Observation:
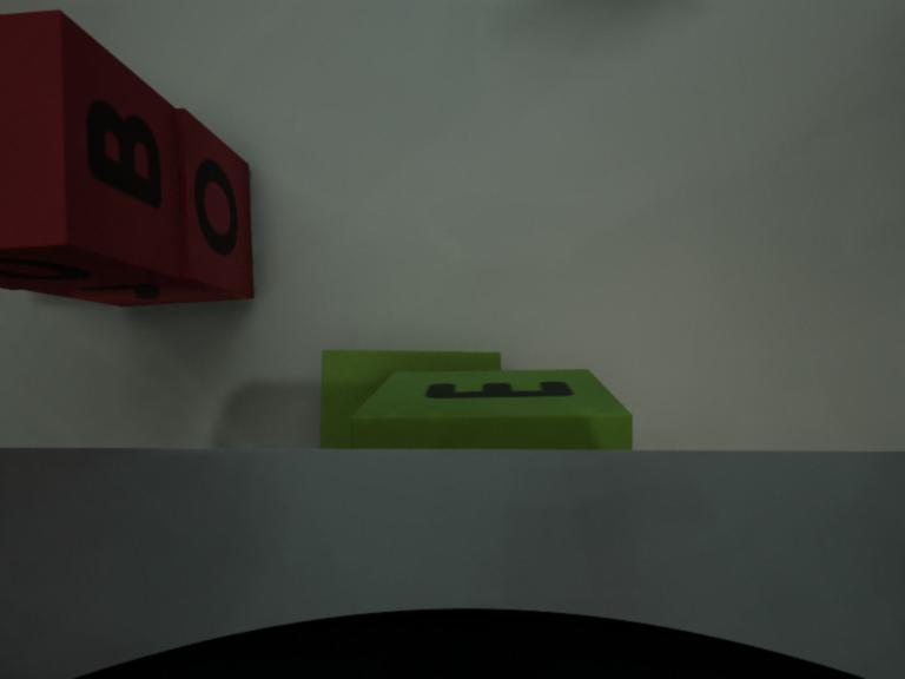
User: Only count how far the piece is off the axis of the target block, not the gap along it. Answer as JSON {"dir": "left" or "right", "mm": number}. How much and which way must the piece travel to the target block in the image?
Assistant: {"dir": "left", "mm": 22}
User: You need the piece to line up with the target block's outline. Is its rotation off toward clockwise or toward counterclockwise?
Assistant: It's off toward counterclockwise.
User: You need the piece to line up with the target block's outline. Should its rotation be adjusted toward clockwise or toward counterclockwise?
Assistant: It should be adjusted toward clockwise.
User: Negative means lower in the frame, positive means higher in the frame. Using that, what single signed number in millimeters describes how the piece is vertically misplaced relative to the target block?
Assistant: -5 mm
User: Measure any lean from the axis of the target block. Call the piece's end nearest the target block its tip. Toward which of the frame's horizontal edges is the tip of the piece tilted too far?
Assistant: Toward the top edge
